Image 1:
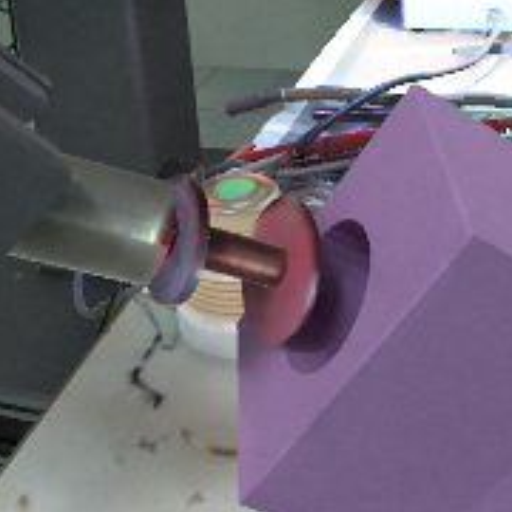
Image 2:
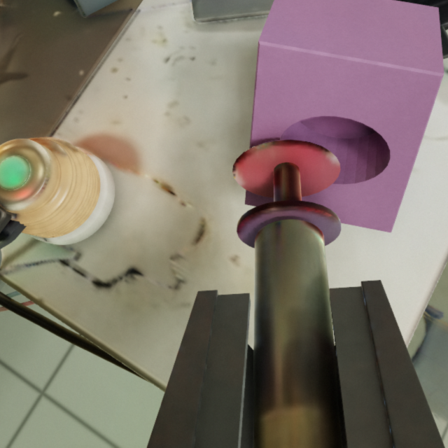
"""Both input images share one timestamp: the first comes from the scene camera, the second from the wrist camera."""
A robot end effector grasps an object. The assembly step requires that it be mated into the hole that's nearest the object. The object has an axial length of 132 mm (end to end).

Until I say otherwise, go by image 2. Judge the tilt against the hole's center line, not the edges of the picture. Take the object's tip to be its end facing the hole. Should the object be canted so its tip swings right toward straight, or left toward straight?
Right

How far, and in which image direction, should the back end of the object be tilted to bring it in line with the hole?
11.5° to the left

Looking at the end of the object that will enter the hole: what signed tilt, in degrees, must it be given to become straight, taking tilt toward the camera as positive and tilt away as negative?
-2.8°

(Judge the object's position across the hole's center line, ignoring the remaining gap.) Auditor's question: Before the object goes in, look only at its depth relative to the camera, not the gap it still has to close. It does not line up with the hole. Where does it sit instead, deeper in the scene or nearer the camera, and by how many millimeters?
Deeper in the scene, 7.2 mm

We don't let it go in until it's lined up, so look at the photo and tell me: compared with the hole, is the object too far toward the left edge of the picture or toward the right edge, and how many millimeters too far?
Toward the left edge, 13.8 mm

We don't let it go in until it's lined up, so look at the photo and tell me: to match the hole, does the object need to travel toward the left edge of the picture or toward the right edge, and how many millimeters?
Toward the right edge, 13.8 mm
